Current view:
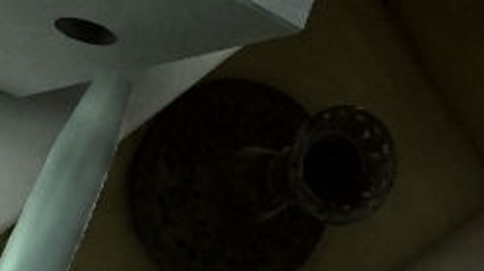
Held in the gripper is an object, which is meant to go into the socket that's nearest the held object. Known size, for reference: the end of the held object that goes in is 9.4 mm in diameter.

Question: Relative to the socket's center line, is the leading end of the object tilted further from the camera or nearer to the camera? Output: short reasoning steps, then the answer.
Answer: If it were straight, the object would be seen about 73° from end-on
It's seen about 65° from end-on
Its tail end leans 73 - 65 = 8° nearer to the camera, so its leading end points further from the camera
Answer: Further

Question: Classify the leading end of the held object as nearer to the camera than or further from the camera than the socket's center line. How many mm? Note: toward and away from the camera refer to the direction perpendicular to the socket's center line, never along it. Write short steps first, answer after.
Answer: Leading end at (115, 79), socket at (85, 31)
Gap along the axis ≈ 6.6 mm
Pushed straight in, it lands at (129, 39)
Its miss has a component of 5.6 px nearer to the camera
Scale that way ≈ 2.18 px/mm
Offset = 5.6 / 2.18 = 2.6 mm
Answer: 2.6 mm nearer

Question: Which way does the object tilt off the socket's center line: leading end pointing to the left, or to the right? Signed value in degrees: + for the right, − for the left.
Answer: 5

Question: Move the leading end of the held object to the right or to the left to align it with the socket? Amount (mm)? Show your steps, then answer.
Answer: Leading end at (115, 79), socket at (85, 31)
Gap along the axis ≈ 6.6 mm
Pushed straight in, it lands at (129, 39)
Its miss has a component of 44.2 px to the right
Scale that way ≈ 6.44 px/mm
Offset = 44.2 / 6.44 = 6.9 mm
Answer: 6.9 mm left

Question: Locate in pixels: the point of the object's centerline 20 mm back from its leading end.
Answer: (64, 195)
